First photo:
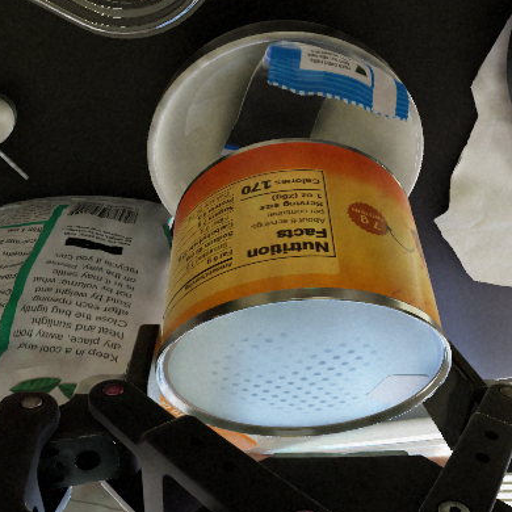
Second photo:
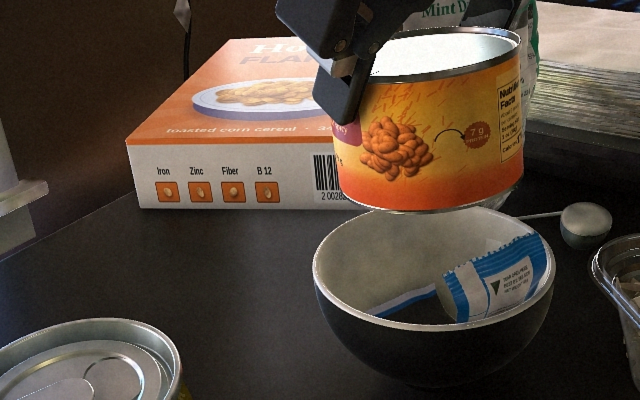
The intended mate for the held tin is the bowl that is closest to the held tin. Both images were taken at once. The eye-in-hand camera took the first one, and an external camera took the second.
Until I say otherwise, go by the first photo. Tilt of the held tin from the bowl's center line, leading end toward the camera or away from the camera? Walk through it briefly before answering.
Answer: If it were straight, the held tin would be seen about 42° from end-on
It's seen about 47° from end-on
Its rear end leans 47 - 42 = 5° away from the camera, so its leading end points toward the camera
Final answer: toward
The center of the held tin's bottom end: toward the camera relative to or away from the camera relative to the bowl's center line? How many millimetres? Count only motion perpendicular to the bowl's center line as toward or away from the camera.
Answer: away, 0.1 mm
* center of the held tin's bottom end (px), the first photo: (293, 232)
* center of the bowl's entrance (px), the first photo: (287, 164)
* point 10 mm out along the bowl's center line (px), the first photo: (289, 178)
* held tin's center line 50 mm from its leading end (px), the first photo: (302, 357)
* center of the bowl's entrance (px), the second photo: (431, 255)
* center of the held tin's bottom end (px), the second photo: (429, 176)
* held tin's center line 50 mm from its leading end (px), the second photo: (420, 70)
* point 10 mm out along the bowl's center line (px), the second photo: (430, 237)
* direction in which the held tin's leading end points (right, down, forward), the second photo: [0.14, 0.91, 0.39]
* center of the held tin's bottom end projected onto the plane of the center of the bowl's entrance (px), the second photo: (431, 255)
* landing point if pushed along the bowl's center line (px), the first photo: (286, 164)
